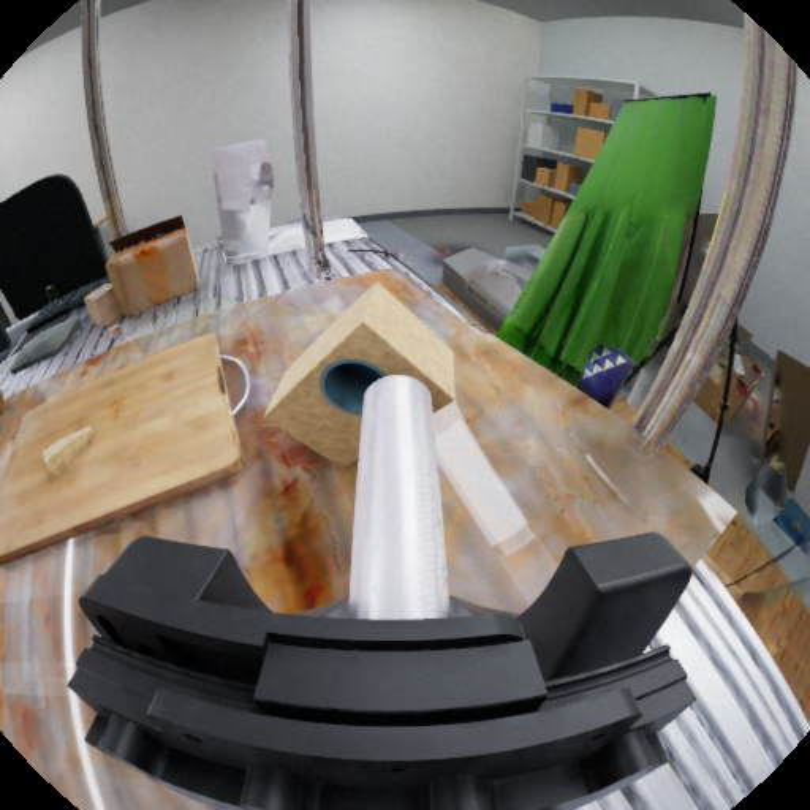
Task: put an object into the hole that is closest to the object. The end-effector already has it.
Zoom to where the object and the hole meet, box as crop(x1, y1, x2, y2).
crop(160, 280, 570, 690)
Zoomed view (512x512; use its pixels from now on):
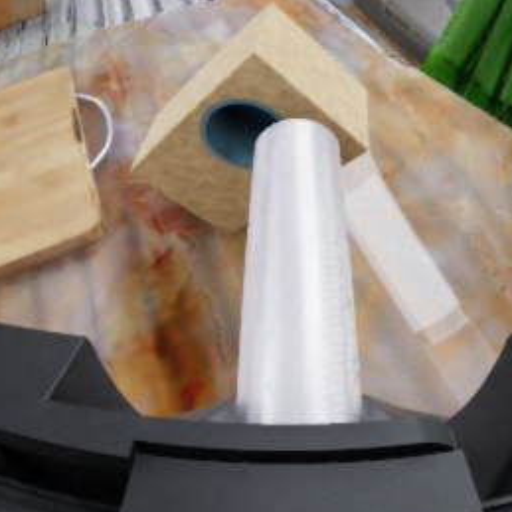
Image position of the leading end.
[297, 149]
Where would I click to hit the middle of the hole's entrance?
[244, 135]
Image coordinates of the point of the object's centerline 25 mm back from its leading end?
[297, 188]
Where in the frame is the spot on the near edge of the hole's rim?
[249, 104]
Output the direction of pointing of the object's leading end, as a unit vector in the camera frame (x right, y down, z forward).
[-0.02, -0.71, 0.71]
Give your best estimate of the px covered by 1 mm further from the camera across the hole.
1.4
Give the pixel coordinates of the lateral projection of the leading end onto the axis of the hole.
[240, 151]
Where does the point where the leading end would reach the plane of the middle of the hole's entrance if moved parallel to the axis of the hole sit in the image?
[299, 133]
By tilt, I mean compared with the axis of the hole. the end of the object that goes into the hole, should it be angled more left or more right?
right
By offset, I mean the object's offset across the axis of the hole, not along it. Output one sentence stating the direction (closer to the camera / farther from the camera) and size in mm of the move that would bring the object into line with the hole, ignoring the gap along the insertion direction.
Move it 9 mm farther from the camera.
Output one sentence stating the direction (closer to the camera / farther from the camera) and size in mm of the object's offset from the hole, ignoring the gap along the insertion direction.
The object is 9 mm closer to the camera.
